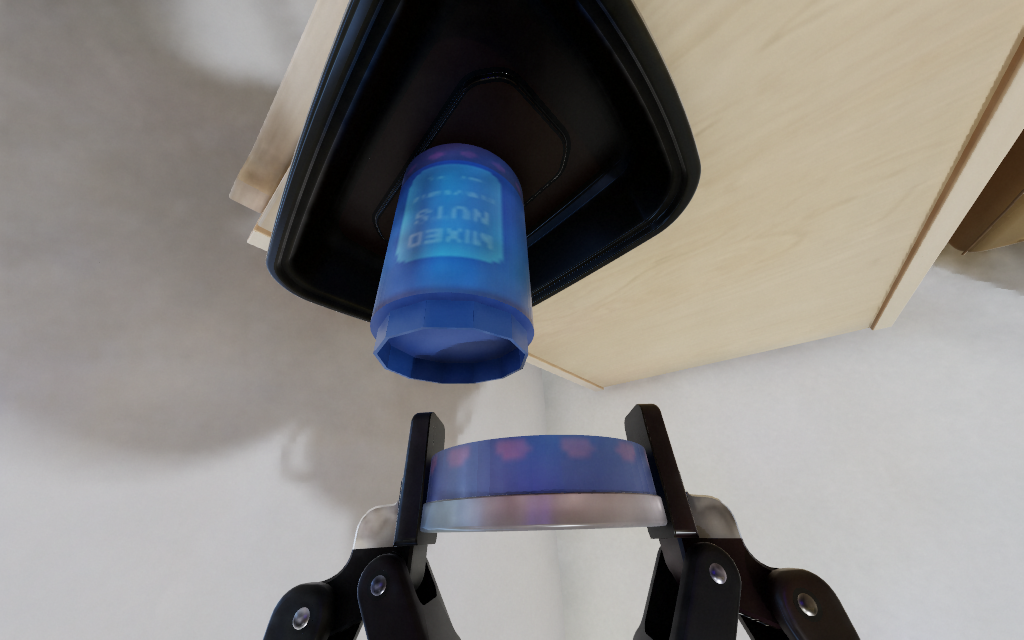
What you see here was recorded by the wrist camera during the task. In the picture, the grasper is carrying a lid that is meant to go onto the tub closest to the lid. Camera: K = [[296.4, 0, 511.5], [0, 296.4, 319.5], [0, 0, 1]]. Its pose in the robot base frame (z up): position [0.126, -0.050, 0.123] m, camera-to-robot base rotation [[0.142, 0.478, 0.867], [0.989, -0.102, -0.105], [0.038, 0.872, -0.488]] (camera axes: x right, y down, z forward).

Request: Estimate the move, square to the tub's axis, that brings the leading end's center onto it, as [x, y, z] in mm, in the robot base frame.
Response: [2.9, -33.7, 0.0]

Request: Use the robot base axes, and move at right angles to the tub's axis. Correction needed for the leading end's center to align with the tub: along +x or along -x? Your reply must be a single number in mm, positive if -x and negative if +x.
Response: -2.9

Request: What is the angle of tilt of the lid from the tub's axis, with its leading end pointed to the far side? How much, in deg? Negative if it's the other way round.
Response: 5

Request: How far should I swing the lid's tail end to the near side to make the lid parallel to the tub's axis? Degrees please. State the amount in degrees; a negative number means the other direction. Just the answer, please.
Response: -5

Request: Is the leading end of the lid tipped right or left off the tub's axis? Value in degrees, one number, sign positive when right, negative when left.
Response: 1

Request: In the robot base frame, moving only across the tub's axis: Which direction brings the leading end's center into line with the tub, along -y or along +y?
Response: -y

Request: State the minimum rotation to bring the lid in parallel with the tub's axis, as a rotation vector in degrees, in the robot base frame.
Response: [0, 6, 0]

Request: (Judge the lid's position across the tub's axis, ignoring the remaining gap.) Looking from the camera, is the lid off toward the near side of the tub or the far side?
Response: Near side

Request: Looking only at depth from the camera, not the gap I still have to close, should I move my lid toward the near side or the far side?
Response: Toward the far side.
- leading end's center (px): (536, 460)
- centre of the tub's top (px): (454, 362)
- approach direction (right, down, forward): [-0.04, -0.87, 0.49]

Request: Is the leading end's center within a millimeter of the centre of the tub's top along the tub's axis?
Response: no
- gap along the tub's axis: 41.5 mm
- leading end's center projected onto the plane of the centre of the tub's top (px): (528, 352)
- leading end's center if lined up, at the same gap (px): (448, 465)
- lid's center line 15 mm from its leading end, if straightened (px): (540, 510)
